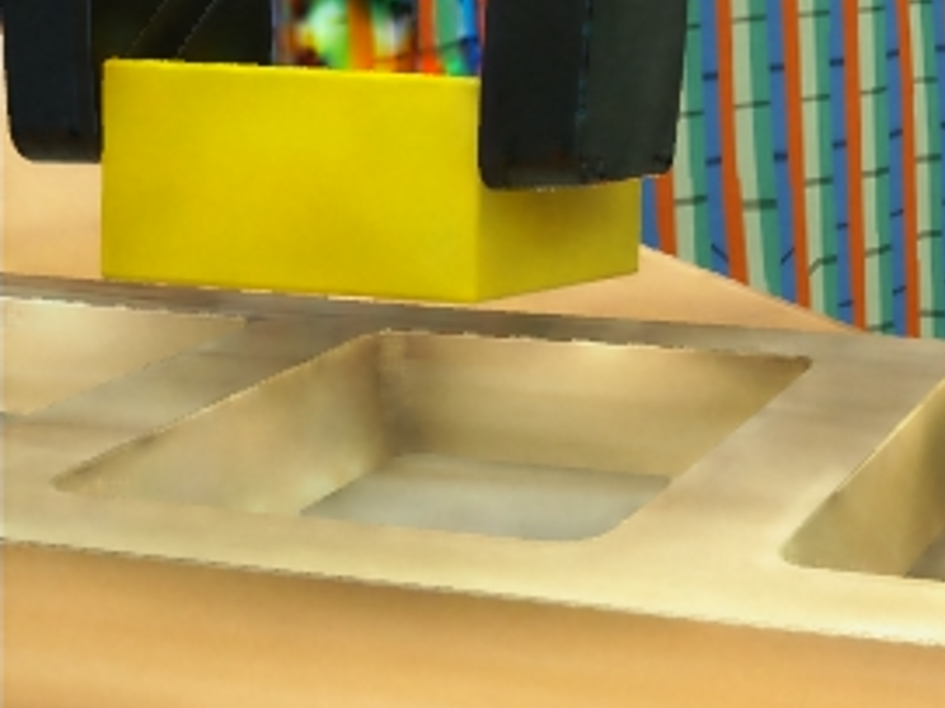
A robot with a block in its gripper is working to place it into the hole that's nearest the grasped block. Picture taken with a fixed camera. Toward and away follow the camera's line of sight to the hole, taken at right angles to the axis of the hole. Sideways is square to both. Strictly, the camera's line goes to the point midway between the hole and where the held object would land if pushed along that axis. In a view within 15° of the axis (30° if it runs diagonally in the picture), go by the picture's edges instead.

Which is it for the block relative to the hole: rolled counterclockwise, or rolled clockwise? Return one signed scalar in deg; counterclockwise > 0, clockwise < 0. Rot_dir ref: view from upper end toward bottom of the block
6

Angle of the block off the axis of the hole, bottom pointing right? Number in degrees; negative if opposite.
-6

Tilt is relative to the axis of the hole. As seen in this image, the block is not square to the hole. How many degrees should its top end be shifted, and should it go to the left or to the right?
6 degrees, to the left

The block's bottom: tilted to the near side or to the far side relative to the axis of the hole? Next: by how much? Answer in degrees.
Near side, 9°

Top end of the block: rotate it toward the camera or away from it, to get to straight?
Toward

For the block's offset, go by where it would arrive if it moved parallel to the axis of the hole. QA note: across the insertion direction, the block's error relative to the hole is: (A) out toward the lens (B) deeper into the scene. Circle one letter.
B

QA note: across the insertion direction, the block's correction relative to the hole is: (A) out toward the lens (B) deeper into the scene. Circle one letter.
A

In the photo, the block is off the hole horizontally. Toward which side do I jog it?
The right side

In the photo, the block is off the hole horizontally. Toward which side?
The left side

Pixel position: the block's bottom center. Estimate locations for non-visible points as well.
[396, 277]

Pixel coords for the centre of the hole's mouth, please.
[469, 418]

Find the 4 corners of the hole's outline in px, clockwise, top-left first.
[30, 489], [380, 328], [821, 362], [594, 545]

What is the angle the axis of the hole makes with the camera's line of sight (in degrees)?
72°

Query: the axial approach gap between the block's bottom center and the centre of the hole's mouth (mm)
6.8 mm

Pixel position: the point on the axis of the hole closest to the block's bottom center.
[462, 327]

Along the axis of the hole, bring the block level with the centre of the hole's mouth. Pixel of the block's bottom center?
[403, 360]
